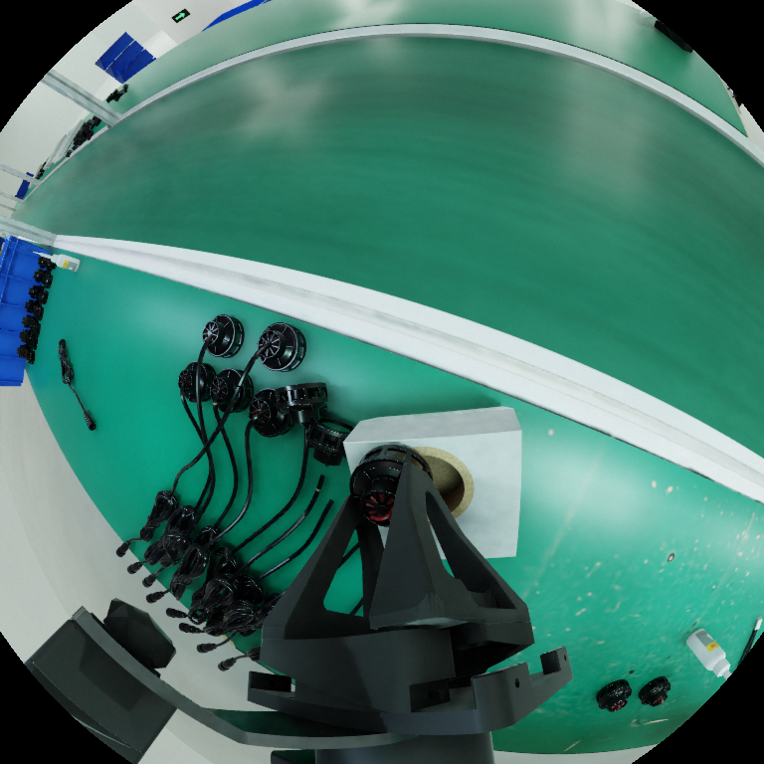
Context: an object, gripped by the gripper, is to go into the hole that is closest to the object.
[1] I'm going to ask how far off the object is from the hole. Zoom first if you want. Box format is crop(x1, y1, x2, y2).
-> crop(230, 310, 490, 570)
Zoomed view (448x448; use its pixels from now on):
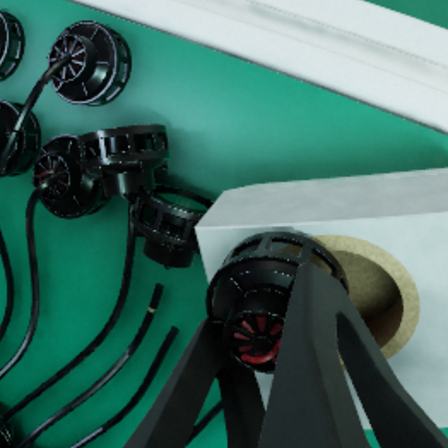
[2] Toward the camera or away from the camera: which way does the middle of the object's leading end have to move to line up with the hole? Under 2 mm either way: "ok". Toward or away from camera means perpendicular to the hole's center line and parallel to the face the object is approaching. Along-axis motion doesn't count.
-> Away
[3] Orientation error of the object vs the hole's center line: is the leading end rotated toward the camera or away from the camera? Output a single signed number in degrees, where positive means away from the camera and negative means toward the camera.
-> -1
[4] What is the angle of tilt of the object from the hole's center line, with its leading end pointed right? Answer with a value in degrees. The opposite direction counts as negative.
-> -1
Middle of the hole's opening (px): (335, 308)
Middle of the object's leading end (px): (283, 287)
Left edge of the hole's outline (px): (271, 288)
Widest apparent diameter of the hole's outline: 134 px
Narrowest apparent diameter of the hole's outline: 108 px
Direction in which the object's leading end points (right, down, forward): [0.24, -0.30, 0.92]
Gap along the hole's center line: 2.6 mm
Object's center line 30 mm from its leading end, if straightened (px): (257, 351)
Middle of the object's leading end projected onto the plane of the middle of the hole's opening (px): (285, 283)
